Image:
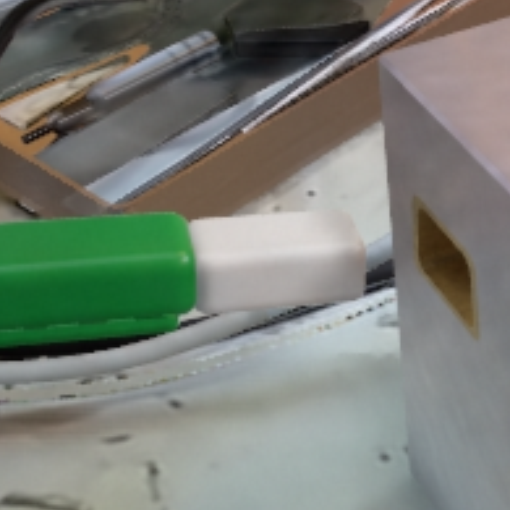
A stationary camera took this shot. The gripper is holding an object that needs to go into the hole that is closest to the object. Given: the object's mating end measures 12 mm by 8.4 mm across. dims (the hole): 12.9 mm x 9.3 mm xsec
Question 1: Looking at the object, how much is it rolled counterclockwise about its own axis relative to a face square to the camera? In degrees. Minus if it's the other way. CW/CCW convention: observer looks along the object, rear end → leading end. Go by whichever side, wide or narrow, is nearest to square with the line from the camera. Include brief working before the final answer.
Across its leading end, its midline runs from (357, 282) to (359, 224)
Square to the camera, that would run from (361, 286) to (355, 221)
So it's rolled about 28° clockwise
Answer: -28
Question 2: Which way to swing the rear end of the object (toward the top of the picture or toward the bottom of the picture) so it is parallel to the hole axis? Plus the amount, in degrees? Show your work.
Leading end at (358, 253)
30 mm back along its center line: (60, 277)
If it were straight, that would be at (76, 351)
The difference has a component of 76.1 px toward the top of the picture
At about 10.27 px/mm, that's 76.1 / 10.27 = 7.4 mm
Its rear end leans asin(7.4 / 30) = 14° that way, so its leading end points toward the bottom of the picture
Answer: down, 14°
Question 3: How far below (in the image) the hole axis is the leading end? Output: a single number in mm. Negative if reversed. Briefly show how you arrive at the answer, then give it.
Leading end at (358, 253), hole at (444, 264)
Gap along the axis ≈ 9.7 mm
Pushed straight in, it lands at (441, 225)
Its miss has a component of 38.1 px toward the top of the picture
Scale that way ≈ 9.3 px/mm
Offset = 38.1 / 9.3 = 4.1 mm
Answer: -4.1
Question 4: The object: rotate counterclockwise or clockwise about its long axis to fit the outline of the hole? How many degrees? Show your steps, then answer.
Across its leading end, its midline runs from (357, 282) to (359, 224)
Matched to the hole, that would run from (356, 280) to (360, 226)
So it's rolled about 8° counterclockwise
Answer: clockwise, 8°
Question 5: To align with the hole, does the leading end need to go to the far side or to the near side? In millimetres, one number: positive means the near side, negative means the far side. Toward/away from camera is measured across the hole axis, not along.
-3.4
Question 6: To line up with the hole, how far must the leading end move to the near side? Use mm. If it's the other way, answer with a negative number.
-3.4
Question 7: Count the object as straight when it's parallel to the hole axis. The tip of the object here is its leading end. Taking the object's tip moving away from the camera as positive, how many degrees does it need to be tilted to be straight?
5°
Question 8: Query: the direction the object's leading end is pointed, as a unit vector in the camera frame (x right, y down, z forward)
[0.97, -0.08, 0.25]
